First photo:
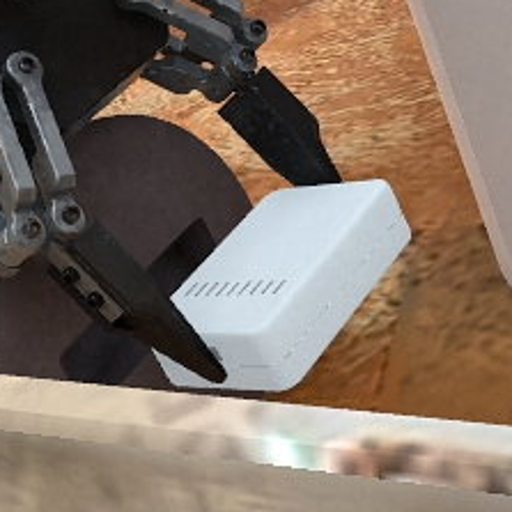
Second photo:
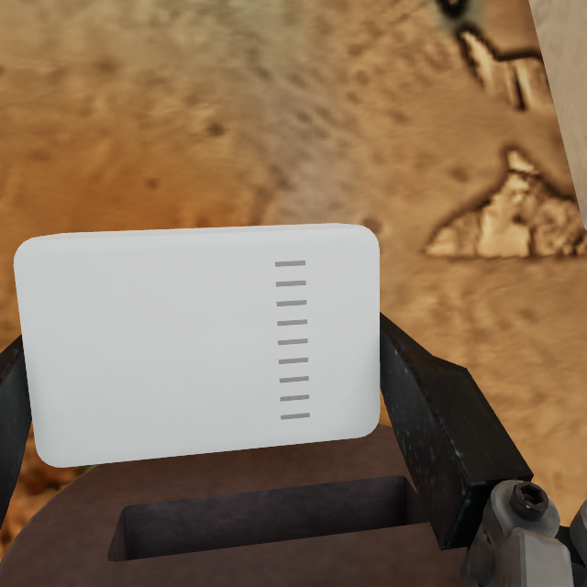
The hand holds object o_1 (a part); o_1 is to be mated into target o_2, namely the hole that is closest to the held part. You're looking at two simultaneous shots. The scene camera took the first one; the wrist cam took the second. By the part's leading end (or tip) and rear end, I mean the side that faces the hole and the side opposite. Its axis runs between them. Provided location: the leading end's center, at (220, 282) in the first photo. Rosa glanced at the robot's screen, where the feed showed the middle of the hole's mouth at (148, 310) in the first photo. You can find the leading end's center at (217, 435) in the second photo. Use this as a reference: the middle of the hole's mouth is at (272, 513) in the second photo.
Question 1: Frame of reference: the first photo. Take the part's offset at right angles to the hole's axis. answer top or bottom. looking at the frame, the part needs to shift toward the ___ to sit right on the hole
bottom
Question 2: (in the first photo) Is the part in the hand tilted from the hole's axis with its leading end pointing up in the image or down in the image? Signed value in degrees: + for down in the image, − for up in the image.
-1
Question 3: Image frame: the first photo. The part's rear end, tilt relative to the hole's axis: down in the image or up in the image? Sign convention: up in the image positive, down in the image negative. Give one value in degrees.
-1
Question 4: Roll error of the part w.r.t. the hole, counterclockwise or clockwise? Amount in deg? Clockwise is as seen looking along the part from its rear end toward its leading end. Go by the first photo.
1° counterclockwise
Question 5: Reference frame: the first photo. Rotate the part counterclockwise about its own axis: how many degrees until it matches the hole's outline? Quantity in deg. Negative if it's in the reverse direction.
-1
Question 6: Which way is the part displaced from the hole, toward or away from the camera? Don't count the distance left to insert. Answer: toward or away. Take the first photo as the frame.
away
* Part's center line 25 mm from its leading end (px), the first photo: (277, 281)
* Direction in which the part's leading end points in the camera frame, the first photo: [-0.71, 0.07, 0.70]
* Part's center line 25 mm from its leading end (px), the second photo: (211, 339)
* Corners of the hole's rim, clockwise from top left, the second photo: (123, 506), (403, 474), (436, 521), (104, 563)
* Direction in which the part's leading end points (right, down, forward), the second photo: [0.03, 0.99, 0.16]
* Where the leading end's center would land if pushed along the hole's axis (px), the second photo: (223, 521)
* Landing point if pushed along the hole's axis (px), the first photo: (169, 285)
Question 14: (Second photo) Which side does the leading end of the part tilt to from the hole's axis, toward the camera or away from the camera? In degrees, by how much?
1° toward
